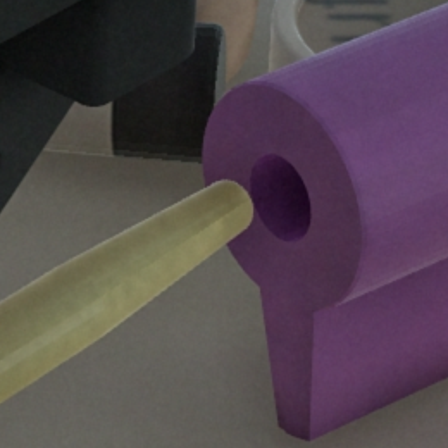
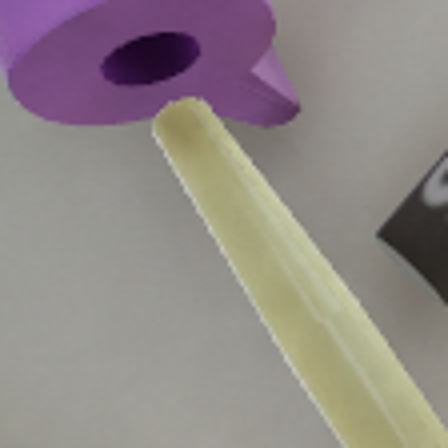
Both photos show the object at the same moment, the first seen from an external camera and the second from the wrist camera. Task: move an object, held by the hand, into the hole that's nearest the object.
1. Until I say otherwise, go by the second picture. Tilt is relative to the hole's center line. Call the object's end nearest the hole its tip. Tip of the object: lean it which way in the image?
Right
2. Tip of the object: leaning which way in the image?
Left
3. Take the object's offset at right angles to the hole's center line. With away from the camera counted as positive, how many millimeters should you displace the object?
3.2 mm
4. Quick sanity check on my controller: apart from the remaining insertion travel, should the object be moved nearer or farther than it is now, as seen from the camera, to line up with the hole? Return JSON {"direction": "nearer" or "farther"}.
{"direction": "farther"}
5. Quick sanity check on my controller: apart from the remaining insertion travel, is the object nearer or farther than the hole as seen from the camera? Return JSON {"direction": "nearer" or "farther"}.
{"direction": "nearer"}
